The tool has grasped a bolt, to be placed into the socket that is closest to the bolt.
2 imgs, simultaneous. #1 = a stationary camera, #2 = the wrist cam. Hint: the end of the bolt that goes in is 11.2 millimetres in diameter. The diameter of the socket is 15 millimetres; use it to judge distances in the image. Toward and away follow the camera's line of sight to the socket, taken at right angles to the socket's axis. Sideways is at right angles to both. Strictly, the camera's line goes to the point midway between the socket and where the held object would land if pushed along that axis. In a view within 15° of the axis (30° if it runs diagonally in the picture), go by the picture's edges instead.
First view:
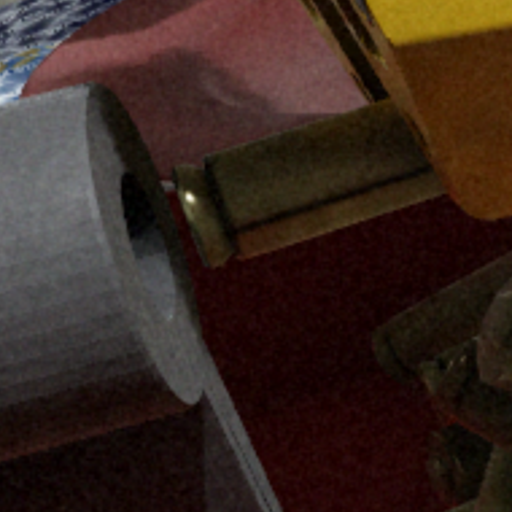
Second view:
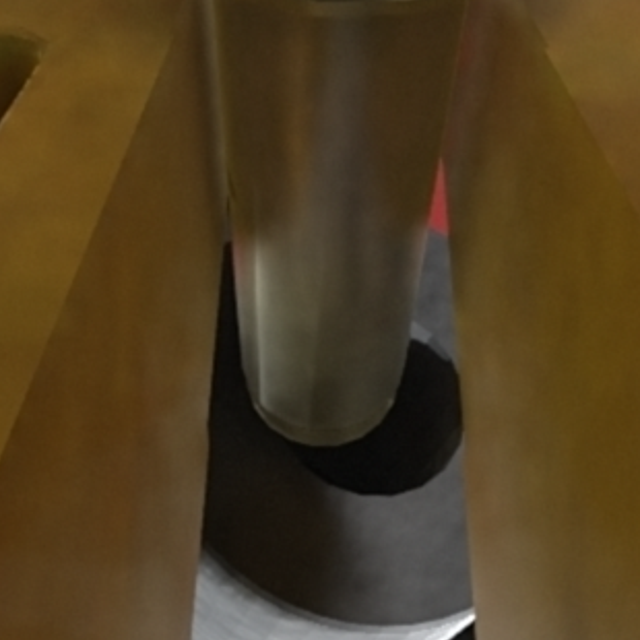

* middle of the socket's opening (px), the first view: [148, 244]
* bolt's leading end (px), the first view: [187, 219]
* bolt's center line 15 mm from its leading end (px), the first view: [331, 173]
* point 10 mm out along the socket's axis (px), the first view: [250, 218]
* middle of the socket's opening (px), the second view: [369, 396]
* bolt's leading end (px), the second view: [322, 375]
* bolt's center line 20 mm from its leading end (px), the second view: [328, 235]
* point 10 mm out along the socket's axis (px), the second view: [405, 339]
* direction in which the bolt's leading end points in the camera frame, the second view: [-0.02, 0.58, 0.81]
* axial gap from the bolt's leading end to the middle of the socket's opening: 0.34 cm
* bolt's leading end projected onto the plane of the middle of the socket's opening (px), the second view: [312, 394]
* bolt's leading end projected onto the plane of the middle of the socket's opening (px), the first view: [153, 228]

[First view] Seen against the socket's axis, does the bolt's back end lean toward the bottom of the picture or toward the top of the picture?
up

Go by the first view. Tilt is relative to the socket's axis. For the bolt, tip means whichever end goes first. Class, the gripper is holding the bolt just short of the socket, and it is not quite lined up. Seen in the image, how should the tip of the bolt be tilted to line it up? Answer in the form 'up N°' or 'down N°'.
up 3°

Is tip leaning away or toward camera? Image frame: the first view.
toward

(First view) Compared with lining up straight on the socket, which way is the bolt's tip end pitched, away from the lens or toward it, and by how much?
Toward the lens, 11°

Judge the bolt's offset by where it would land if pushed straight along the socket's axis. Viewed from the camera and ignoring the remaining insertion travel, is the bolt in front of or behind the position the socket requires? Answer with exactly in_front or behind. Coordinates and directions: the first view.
behind

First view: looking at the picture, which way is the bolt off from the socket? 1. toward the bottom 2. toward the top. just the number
2
